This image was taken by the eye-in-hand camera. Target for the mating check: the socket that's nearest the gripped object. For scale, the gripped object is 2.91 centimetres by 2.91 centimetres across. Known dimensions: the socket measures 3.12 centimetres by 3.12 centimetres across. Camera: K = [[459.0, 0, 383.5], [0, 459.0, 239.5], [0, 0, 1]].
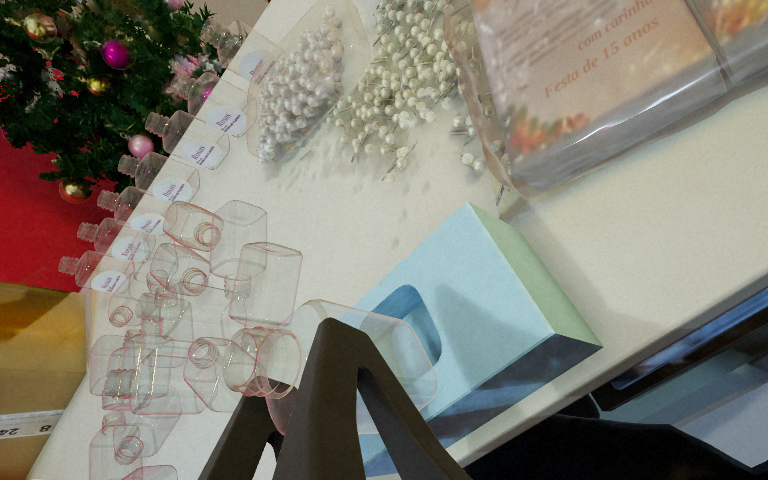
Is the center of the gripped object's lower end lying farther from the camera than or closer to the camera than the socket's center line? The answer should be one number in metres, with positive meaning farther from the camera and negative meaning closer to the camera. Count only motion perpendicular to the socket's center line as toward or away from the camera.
-0.0027

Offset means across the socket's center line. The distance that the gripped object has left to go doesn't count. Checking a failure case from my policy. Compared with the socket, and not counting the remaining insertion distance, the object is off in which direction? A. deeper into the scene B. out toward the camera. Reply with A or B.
B

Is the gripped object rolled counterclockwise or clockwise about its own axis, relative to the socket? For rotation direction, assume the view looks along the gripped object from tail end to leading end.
counterclockwise

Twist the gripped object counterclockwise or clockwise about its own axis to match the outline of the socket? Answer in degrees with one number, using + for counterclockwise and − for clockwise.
-2

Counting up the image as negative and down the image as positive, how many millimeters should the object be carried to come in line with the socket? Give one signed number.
-11.3 mm

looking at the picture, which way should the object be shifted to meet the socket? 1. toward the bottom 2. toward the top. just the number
2

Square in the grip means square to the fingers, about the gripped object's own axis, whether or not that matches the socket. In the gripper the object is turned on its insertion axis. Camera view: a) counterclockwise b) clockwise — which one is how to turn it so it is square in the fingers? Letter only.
b

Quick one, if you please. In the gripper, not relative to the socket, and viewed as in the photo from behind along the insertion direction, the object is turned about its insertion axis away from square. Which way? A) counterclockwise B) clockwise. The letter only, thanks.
A

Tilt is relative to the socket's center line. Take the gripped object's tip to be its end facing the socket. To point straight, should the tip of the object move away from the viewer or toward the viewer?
toward

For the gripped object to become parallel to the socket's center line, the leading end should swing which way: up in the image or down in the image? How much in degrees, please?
up, 1°
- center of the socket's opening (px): (396, 339)
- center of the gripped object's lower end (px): (396, 375)
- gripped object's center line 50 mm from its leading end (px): (271, 362)
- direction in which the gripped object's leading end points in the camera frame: [0.63, 0.28, 0.73]
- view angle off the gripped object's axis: 37°
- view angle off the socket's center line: 42°
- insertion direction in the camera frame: [0.68, 0.26, 0.69]
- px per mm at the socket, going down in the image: 3.1
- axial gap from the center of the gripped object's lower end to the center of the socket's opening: 0.0013 m
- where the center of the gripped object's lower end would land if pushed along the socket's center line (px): (399, 375)
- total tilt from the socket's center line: 4°
